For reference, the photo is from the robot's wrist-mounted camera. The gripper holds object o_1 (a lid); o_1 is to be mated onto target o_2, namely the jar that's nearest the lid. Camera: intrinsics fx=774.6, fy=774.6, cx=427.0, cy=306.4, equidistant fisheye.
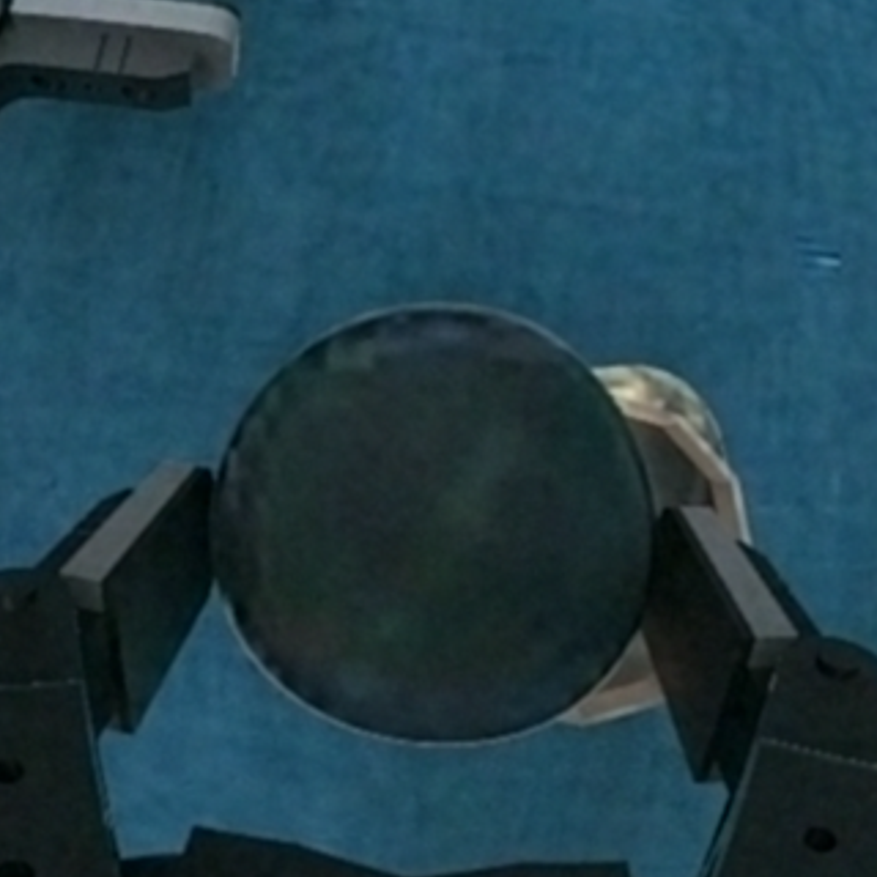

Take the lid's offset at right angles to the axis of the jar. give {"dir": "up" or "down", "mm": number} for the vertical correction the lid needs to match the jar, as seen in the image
{"dir": "down", "mm": 9.8}
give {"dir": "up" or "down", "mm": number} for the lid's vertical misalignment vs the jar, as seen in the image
{"dir": "up", "mm": 9.8}
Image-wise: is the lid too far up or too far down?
Too far up
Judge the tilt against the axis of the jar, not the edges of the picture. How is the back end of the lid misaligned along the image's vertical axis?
Tilted down
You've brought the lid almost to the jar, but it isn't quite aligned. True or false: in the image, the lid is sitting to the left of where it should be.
True
